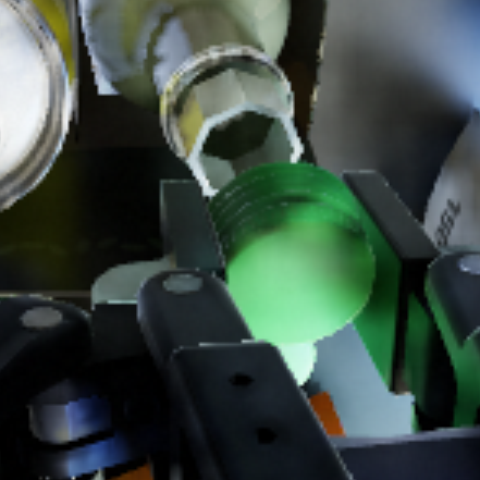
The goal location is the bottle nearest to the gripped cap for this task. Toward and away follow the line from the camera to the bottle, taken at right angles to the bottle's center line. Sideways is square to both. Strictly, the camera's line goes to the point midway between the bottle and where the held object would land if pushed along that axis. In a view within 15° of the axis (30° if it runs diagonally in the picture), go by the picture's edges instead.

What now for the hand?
Tilt the gripped cap's rear end 4.3° right and 2.5° to the near side, pivoting on its leading end. Move the gripped cap 2.4 mm to the near side. Then push it straight on.

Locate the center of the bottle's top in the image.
(245, 156)

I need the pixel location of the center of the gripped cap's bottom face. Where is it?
(275, 222)

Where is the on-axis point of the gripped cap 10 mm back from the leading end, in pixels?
(286, 260)

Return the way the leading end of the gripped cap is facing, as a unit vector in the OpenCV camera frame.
[-0.05, -0.66, 0.75]

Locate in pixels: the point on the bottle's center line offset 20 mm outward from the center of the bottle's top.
(270, 214)

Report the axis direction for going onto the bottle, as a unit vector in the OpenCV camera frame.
[-0.10, -0.60, 0.79]

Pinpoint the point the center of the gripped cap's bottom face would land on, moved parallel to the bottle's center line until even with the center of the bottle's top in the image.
(251, 166)
